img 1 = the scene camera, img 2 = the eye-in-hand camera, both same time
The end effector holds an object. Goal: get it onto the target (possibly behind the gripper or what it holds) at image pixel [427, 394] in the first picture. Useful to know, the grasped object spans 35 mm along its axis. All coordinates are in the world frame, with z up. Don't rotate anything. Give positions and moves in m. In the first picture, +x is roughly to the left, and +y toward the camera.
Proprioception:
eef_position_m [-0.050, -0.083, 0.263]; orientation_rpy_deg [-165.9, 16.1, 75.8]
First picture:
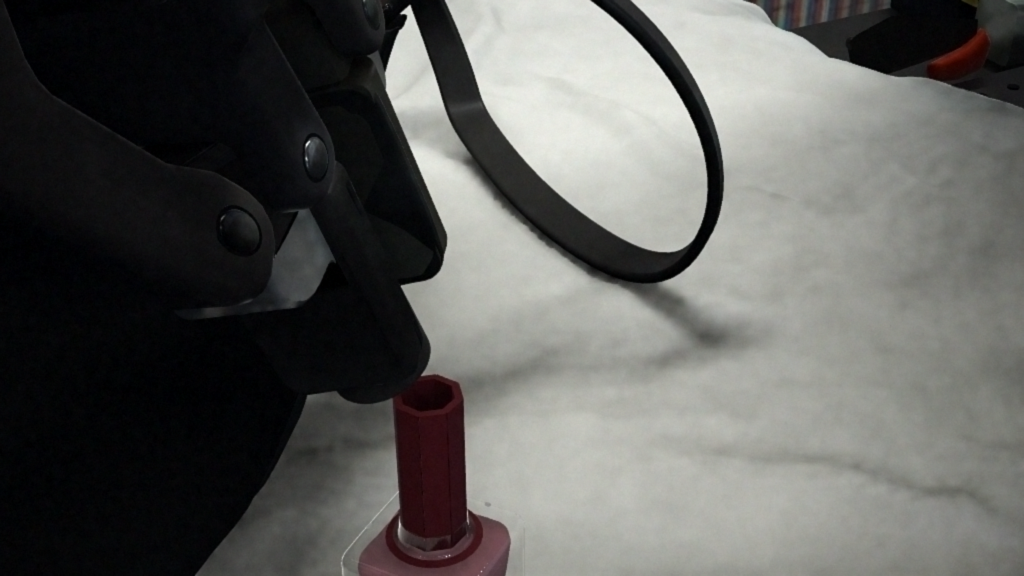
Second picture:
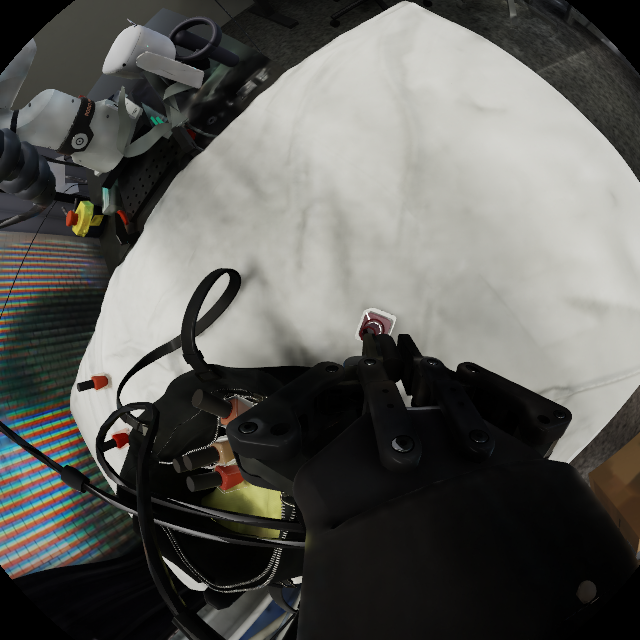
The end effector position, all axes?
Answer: [-0.050, -0.083, 0.263]
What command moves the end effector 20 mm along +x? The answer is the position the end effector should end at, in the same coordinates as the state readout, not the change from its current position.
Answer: [-0.030, -0.083, 0.263]
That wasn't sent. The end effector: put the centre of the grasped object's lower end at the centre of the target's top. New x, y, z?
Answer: [-0.057, -0.094, 0.249]
